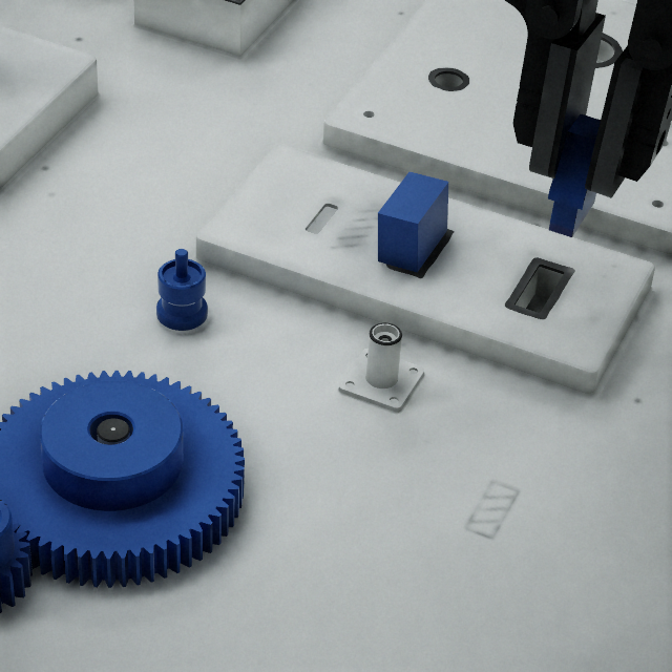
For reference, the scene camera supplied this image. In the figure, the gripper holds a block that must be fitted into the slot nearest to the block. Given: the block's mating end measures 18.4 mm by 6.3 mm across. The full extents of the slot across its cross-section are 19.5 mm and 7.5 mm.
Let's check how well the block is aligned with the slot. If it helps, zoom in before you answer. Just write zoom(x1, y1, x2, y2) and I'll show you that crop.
zoom(302, 50, 672, 420)
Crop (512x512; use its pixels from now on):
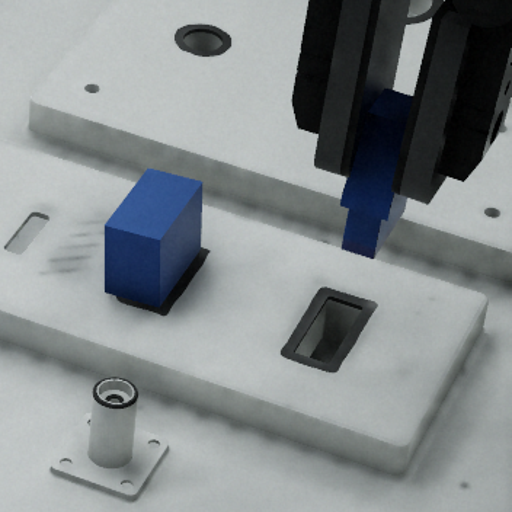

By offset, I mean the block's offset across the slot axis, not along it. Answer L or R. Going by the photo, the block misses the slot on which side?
R

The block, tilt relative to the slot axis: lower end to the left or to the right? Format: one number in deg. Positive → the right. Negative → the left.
-2

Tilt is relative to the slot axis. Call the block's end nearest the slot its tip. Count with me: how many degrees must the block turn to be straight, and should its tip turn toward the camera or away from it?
4 degrees, away from the camera.

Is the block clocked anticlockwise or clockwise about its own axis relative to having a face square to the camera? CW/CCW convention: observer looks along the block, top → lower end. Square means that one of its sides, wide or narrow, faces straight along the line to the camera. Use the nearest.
clockwise

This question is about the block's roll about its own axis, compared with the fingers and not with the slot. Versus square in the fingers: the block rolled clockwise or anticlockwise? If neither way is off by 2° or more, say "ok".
ok

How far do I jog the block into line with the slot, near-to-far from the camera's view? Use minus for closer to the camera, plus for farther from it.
+4.6 mm
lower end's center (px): (373,229)
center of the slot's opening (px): (328,329)
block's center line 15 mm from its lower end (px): (387,161)
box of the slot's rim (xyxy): [292, 295, 364, 364]
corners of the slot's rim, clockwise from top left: (328,295), (364,307), (329,364), (292,352)
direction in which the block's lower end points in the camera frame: [-0.09, 0.78, 0.62]
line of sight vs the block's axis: 56°
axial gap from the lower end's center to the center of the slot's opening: 29.0 mm
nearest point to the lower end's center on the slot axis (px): (347,210)
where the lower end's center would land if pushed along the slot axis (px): (353,348)
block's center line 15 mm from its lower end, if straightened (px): (384,164)
